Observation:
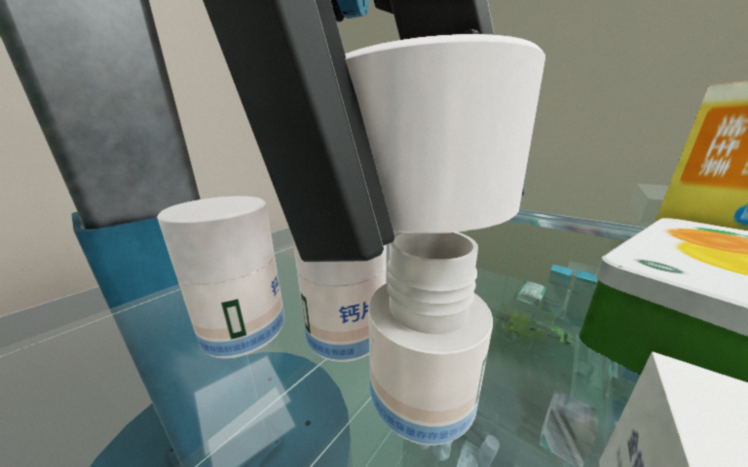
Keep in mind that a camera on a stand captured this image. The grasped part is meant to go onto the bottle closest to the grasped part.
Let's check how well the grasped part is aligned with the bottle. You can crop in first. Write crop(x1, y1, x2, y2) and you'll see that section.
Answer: crop(210, 67, 610, 467)
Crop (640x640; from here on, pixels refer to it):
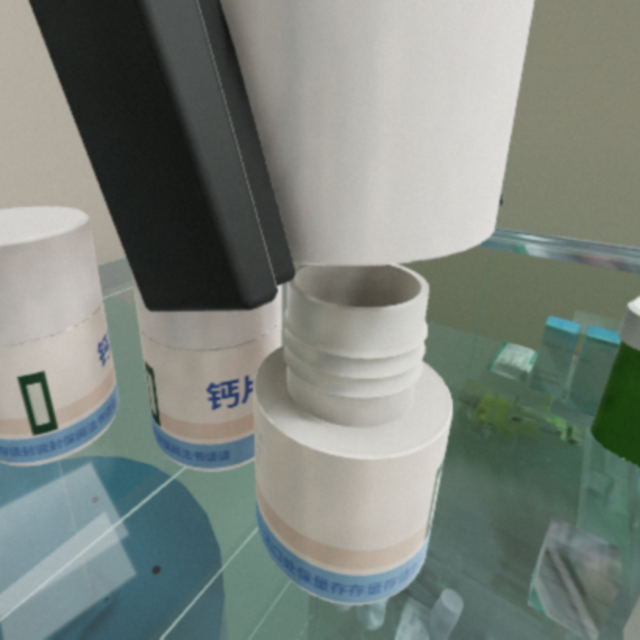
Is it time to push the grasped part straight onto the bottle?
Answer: No. Shift the grasped part 4 mm to the right and 15 mm further from the camera. Then guide it straight on.
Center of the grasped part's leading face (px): (336, 215)
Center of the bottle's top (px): (356, 280)
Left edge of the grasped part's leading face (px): (205, 213)
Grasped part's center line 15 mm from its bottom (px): (339, 105)
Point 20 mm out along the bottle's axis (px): (364, 173)
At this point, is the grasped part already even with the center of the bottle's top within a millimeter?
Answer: No
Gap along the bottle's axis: 16 mm
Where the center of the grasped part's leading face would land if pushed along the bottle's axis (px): (331, 314)
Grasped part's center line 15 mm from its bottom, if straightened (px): (342, 105)
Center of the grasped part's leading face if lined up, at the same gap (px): (362, 196)
